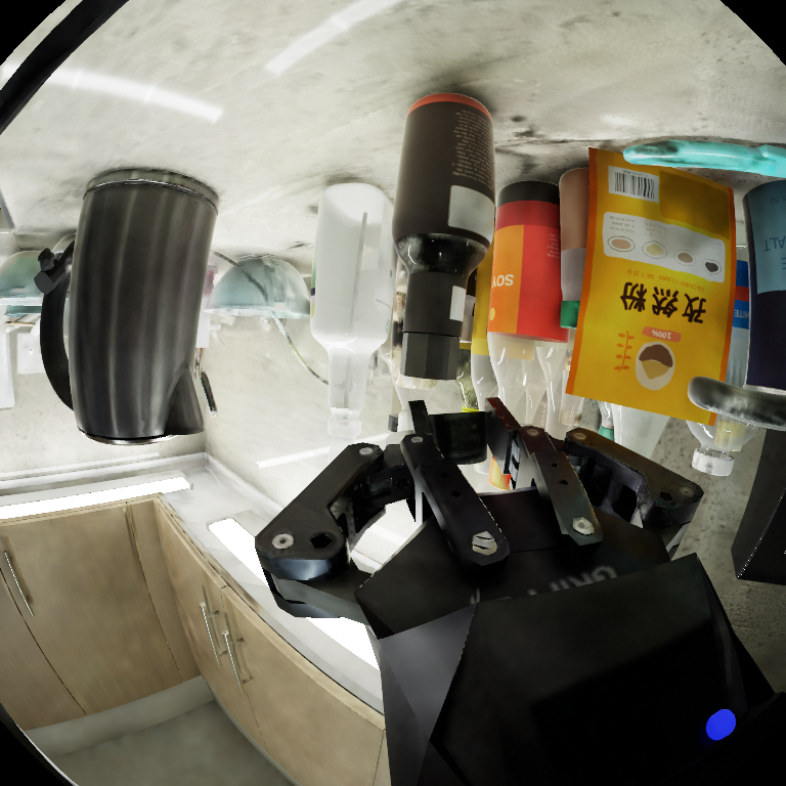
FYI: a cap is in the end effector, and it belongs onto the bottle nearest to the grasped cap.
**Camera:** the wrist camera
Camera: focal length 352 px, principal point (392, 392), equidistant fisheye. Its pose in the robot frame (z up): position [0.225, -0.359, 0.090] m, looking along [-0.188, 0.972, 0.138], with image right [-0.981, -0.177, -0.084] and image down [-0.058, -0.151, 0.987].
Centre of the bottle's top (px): (427, 376)
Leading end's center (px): (452, 413)
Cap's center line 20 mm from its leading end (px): (454, 453)
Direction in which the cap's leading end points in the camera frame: [-0.06, -1.00, 0.08]
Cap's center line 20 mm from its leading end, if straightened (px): (447, 451)
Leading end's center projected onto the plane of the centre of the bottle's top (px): (456, 380)
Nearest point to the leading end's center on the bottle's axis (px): (424, 409)
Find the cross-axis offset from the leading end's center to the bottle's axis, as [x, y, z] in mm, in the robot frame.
[12.3, 8.0, 0.0]
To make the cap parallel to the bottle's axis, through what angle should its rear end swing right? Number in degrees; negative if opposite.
-9.6
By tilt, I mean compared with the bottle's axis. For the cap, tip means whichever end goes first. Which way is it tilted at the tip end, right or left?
left
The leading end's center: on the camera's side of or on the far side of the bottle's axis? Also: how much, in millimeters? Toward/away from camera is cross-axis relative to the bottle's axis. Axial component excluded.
Hard to tell from this view: somewhere between 22.0 mm to the camera's side and 1.0 mm to the far side. I'd look again from closer, or from another side.
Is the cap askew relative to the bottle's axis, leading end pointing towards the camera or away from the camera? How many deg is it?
Away, 11.2°
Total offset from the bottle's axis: 14.7 mm
